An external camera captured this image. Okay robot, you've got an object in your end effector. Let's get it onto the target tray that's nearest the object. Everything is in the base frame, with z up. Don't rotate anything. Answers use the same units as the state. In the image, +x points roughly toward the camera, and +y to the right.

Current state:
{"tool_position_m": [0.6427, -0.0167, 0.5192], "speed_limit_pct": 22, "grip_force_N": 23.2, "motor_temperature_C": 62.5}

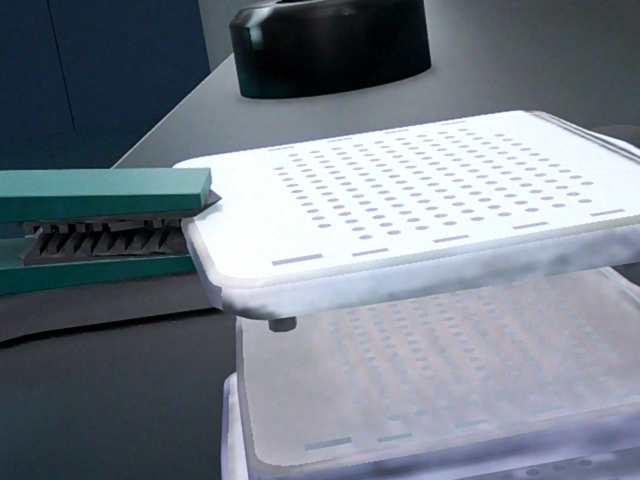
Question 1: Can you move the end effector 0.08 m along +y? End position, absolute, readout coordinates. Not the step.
[0.6427, 0.0633, 0.5192]
